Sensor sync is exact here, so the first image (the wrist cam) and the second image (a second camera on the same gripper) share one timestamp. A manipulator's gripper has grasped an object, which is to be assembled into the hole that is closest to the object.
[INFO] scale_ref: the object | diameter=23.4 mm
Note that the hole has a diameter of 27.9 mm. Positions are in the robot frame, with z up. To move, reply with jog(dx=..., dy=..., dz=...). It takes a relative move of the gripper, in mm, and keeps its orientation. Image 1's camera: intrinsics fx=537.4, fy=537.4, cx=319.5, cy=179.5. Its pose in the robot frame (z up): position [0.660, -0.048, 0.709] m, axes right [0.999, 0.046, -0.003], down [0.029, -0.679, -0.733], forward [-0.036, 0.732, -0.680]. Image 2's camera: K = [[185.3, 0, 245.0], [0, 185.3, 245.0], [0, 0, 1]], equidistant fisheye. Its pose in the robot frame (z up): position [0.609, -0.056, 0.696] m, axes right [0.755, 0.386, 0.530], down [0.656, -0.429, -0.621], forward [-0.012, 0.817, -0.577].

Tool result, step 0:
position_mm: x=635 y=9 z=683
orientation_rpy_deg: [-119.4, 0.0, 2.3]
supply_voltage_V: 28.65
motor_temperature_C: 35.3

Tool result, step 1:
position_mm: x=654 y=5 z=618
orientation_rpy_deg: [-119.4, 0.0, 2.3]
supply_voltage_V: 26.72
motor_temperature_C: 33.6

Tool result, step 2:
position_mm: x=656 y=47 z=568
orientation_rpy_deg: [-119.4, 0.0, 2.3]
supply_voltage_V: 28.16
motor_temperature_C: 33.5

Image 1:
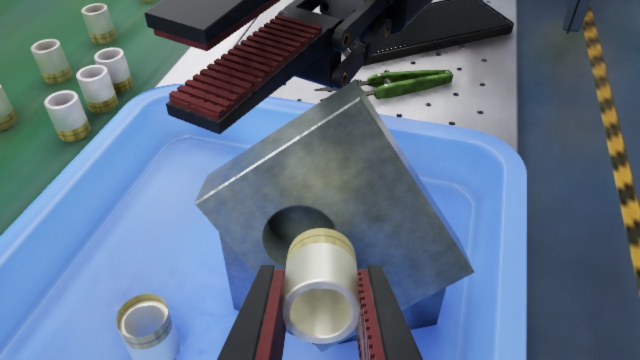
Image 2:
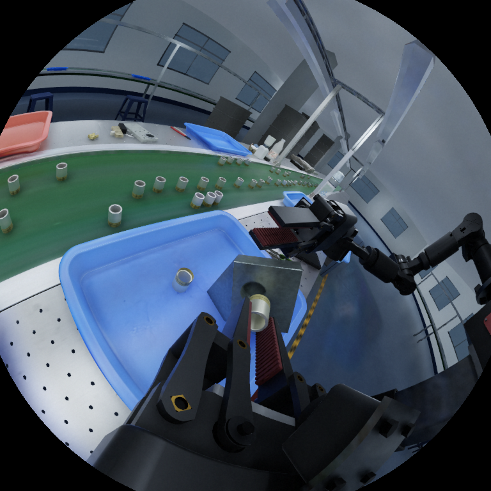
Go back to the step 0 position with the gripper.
jog(dx=-21, dy=-38, dz=115)

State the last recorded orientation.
[-119.4, 0.0, 2.3]

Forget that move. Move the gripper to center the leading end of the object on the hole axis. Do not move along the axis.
jog(dx=-8, dy=-1, dz=-2)
